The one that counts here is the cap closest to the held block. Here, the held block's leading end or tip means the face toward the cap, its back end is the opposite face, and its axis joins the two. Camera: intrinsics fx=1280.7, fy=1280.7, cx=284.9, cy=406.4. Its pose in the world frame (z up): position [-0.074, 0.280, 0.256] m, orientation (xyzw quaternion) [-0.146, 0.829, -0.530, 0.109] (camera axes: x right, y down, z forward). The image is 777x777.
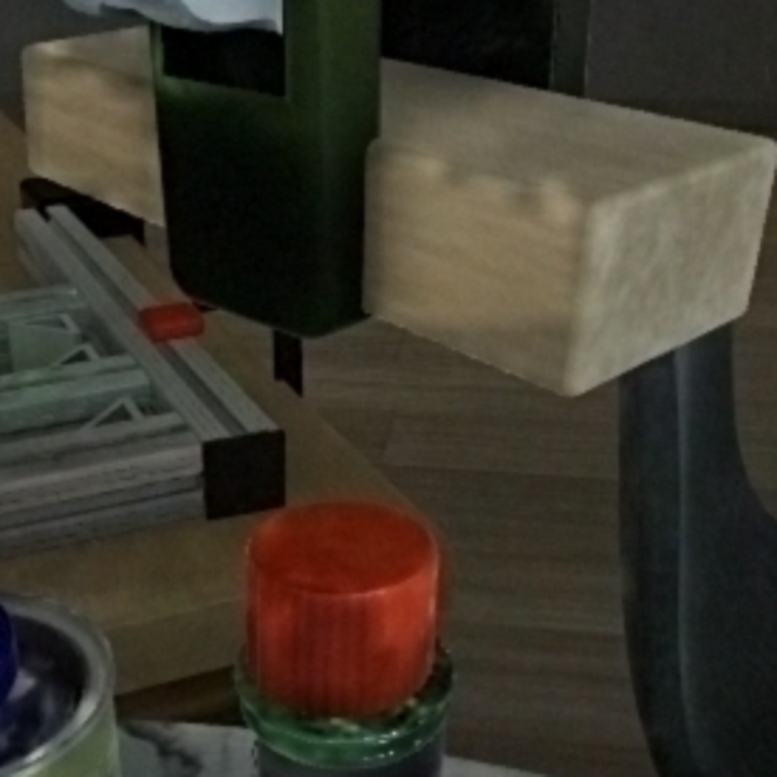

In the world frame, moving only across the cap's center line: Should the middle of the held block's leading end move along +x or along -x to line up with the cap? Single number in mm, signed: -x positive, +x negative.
-2.9

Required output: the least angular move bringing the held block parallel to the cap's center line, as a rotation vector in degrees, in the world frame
[2, 2, 0]

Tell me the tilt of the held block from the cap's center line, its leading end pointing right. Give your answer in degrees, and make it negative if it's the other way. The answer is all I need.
-1

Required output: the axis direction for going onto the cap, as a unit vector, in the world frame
[0.00, 0.00, -1.00]

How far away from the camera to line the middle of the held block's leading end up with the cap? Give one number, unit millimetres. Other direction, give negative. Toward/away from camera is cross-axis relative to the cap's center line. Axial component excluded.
8.5

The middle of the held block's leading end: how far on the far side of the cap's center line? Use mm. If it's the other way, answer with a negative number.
-8.5

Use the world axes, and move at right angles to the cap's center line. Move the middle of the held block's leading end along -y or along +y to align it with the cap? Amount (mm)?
8.0 mm -y

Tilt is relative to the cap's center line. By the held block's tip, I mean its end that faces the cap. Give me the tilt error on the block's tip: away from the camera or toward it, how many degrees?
Away from the camera, 3°

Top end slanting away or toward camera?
toward
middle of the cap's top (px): (342, 543)
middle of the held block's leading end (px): (341, 243)
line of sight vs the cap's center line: 59 degrees
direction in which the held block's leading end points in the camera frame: [0.01, 0.89, 0.46]
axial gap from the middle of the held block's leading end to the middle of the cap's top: 39.6 mm
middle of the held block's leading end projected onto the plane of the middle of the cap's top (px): (344, 581)
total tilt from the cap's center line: 3 degrees
